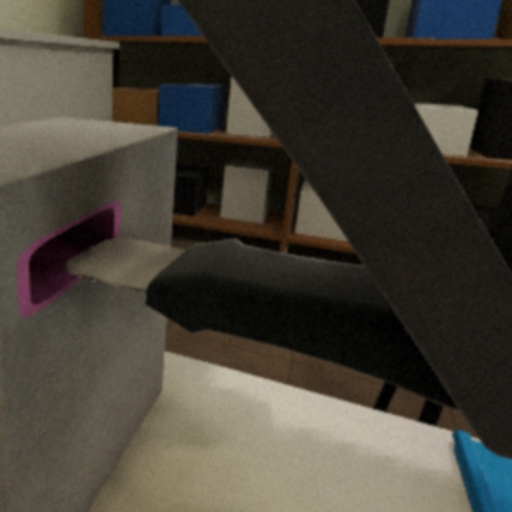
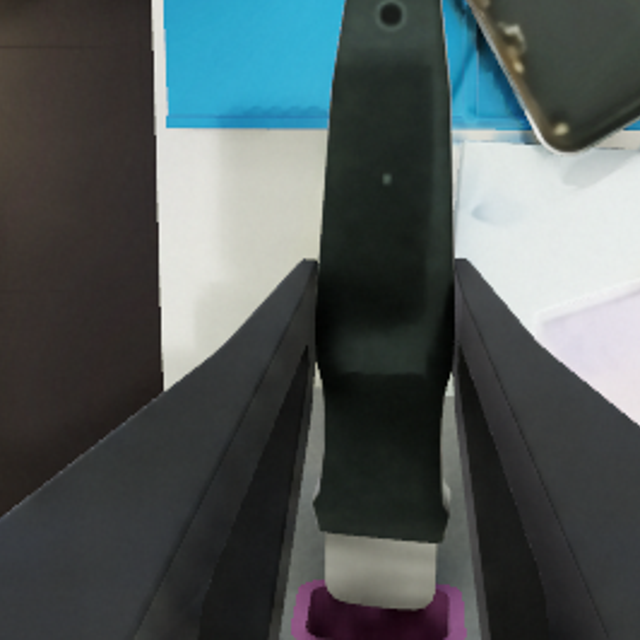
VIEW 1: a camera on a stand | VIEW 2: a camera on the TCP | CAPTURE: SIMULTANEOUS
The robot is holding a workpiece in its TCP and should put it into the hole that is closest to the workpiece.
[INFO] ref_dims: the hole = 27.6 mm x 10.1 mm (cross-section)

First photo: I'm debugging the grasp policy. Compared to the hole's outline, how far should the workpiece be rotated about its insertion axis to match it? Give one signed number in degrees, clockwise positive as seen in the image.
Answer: -5°

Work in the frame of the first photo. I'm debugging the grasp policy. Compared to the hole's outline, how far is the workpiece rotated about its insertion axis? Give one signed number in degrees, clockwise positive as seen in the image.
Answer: 5°

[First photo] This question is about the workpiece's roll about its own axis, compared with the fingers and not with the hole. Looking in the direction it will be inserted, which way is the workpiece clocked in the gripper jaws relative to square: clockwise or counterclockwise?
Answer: Clockwise

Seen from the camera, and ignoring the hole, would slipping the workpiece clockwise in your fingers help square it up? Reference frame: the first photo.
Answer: No

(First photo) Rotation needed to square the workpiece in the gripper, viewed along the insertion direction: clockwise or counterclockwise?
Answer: Counterclockwise
